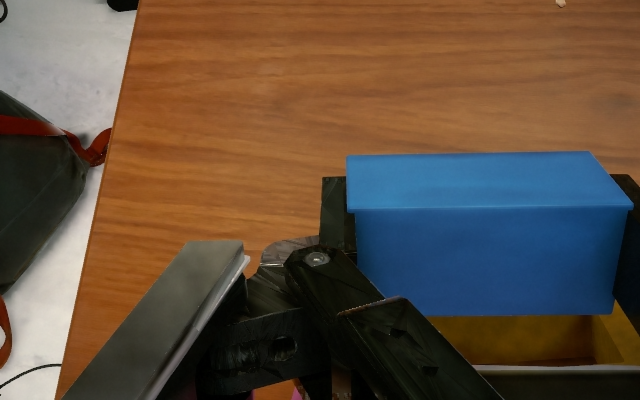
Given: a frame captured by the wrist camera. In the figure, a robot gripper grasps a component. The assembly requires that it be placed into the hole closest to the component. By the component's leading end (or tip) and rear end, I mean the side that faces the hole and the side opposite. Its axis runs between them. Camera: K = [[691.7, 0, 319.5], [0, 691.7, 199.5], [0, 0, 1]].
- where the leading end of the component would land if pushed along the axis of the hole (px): [477, 358]

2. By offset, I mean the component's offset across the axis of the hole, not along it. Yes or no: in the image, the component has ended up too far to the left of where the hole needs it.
Yes
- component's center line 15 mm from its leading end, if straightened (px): [463, 224]

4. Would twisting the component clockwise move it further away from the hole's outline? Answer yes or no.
No

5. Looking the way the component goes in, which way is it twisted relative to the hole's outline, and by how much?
Counterclockwise, 5°

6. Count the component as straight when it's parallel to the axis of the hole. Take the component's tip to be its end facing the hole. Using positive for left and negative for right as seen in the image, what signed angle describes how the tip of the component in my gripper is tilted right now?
9°

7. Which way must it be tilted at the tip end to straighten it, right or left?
right
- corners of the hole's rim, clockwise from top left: [365, 320], [591, 301], [625, 362], [357, 381]
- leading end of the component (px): [469, 282]
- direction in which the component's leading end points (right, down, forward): [0.03, 0.89, 0.45]
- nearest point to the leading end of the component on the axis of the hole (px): [473, 266]

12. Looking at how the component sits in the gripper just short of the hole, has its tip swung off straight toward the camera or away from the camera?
Its tip has swung 10° away from the camera.

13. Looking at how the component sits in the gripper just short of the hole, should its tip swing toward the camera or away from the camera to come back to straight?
Its tip should swing 10° toward the camera.
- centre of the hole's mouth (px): [480, 339]
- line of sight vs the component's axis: 57°

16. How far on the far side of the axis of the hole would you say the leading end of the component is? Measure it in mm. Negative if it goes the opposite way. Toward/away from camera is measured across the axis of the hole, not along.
-9.8

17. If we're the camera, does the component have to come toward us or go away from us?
away from us
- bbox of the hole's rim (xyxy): [357, 301, 625, 381]
